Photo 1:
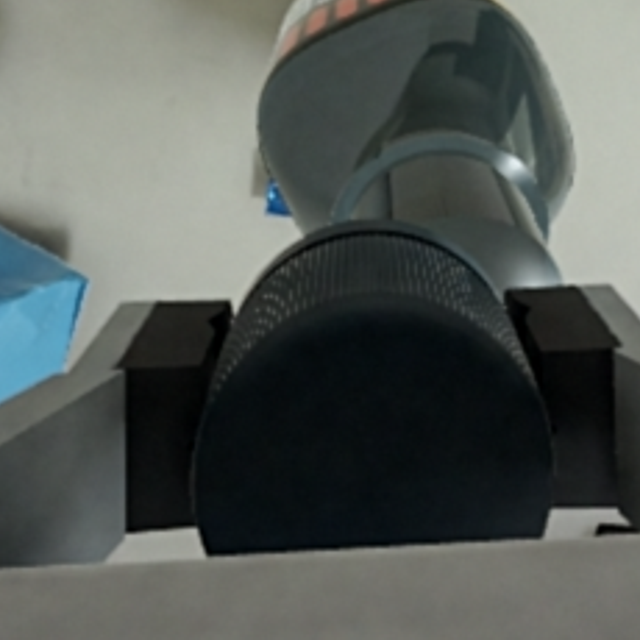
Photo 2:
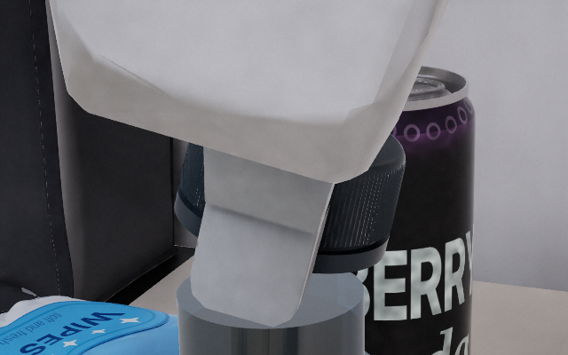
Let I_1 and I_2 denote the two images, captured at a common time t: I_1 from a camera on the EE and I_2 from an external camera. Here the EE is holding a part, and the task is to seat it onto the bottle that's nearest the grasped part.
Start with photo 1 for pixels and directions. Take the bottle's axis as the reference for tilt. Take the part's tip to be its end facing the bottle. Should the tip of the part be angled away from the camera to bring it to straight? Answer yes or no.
no

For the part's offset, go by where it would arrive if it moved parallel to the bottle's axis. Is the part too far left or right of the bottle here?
left
